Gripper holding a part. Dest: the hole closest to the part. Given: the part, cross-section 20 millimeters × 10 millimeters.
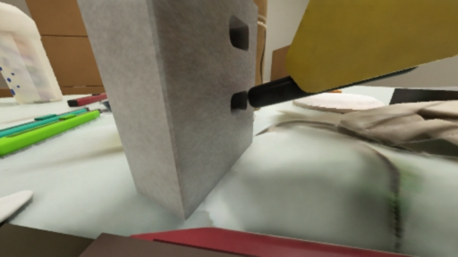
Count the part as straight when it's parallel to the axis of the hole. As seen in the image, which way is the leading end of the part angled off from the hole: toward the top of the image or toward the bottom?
bottom
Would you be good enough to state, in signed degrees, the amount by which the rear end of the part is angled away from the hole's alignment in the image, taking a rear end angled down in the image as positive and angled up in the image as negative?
-18°
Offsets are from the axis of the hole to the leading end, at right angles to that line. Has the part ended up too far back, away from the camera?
Yes
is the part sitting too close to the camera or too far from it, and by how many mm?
too far from the camera, 2.2 mm
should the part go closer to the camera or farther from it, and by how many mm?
closer to the camera, 2.2 mm
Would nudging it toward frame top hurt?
Yes
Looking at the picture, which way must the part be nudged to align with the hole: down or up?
Down
